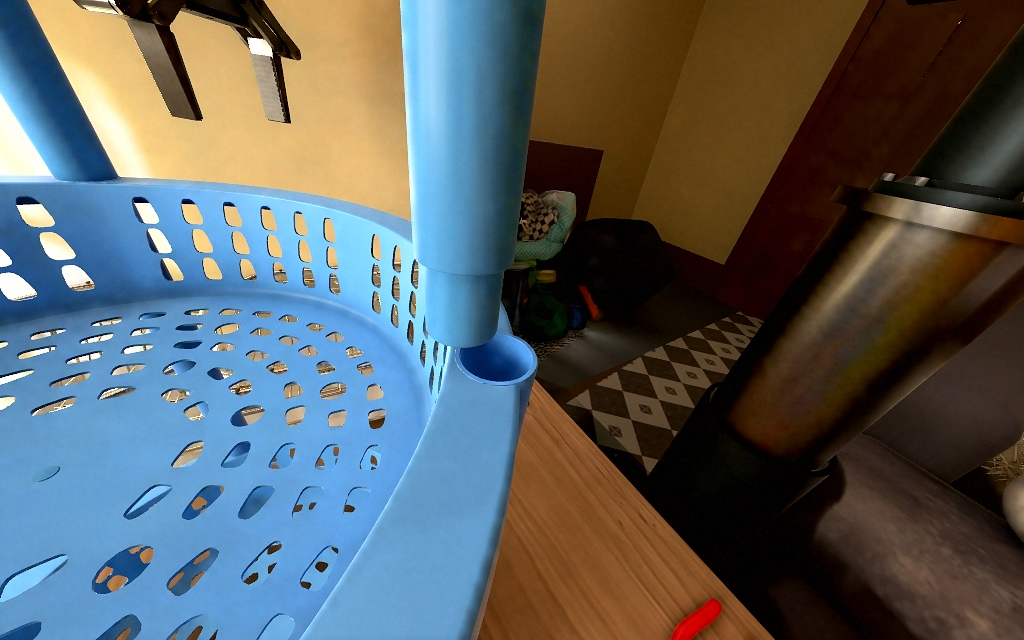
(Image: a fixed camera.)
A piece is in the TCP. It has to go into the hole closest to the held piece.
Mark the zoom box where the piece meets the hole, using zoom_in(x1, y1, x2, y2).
zoom_in(270, 50, 690, 470)
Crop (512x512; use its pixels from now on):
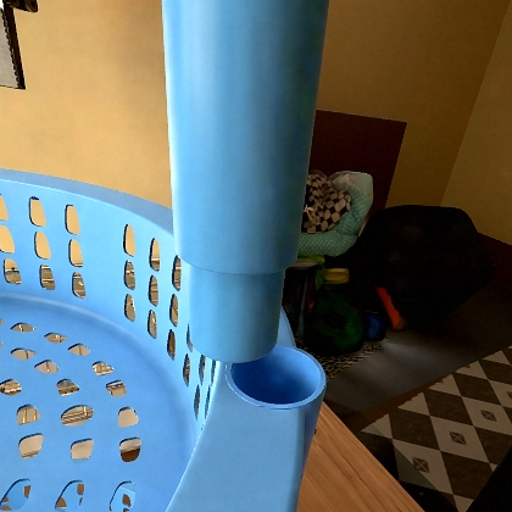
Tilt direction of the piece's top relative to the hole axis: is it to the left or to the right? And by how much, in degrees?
left, 1°
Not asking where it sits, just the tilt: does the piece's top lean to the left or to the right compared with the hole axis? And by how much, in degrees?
left, 1°
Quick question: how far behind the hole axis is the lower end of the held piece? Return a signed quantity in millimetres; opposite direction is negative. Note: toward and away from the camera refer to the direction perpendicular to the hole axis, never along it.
-2.1
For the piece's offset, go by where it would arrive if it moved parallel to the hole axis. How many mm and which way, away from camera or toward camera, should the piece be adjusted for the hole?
2.1 mm away from the camera.
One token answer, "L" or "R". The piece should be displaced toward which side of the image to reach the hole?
R
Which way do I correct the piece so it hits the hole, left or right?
right
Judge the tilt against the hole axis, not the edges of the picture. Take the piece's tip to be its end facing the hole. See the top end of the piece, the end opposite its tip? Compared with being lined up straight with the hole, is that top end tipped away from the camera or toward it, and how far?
Away from the camera, 3 degrees.
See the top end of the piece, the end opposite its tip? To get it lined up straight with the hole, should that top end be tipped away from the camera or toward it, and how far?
Toward the camera, 3 degrees.
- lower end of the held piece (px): (234, 338)
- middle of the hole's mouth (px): (276, 372)
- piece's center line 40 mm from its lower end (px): (243, 109)
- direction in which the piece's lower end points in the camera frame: [-0.11, 0.86, 0.50]
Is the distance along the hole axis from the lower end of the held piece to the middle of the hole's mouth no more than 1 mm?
no
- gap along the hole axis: 9.4 mm
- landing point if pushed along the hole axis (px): (232, 374)
